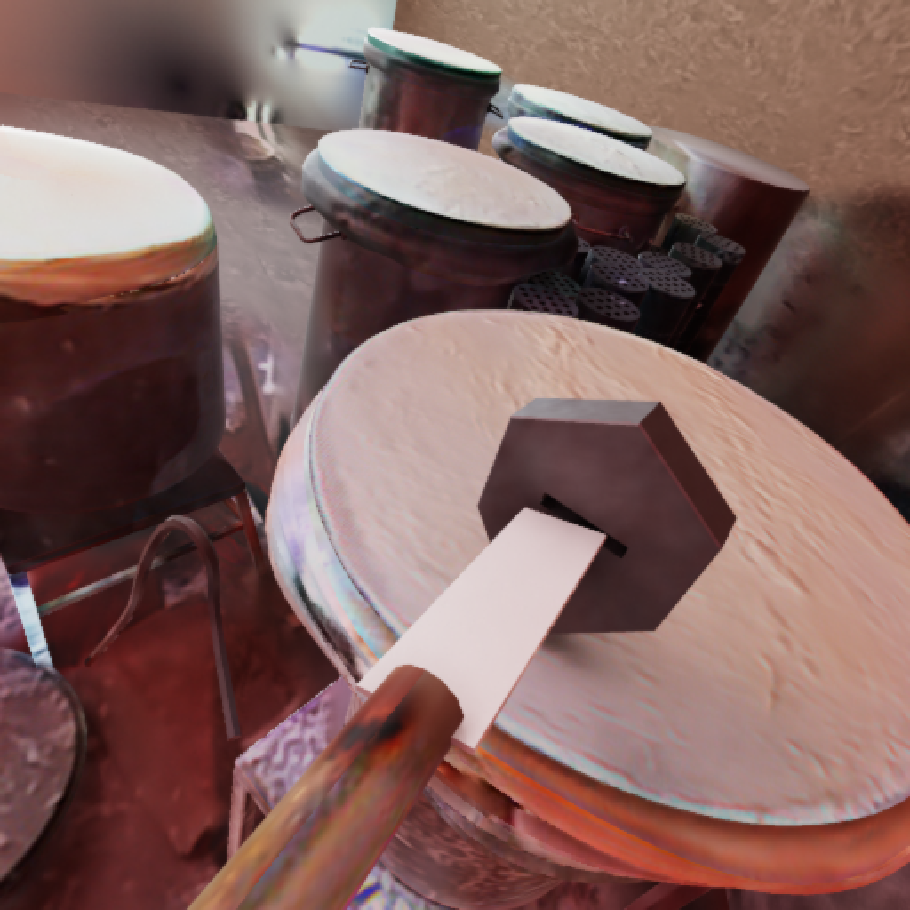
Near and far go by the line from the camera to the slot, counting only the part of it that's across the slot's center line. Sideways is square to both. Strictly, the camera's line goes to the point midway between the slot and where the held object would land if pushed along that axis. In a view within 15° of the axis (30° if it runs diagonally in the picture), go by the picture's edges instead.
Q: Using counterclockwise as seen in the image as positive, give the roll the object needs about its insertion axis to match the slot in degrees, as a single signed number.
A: -15

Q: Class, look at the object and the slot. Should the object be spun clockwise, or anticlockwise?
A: clockwise

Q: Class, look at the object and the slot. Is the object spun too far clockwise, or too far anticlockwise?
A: anticlockwise

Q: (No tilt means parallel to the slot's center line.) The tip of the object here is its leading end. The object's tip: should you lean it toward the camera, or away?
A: toward

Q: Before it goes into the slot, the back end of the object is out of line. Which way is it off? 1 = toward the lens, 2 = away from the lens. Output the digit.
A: 1

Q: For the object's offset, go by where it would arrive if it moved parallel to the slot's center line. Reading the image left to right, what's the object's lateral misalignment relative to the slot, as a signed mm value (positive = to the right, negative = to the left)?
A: -5.0 mm

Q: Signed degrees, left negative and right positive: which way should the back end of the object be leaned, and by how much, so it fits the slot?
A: -3°

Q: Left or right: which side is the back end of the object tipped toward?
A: Right

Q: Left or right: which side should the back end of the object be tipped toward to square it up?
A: Left
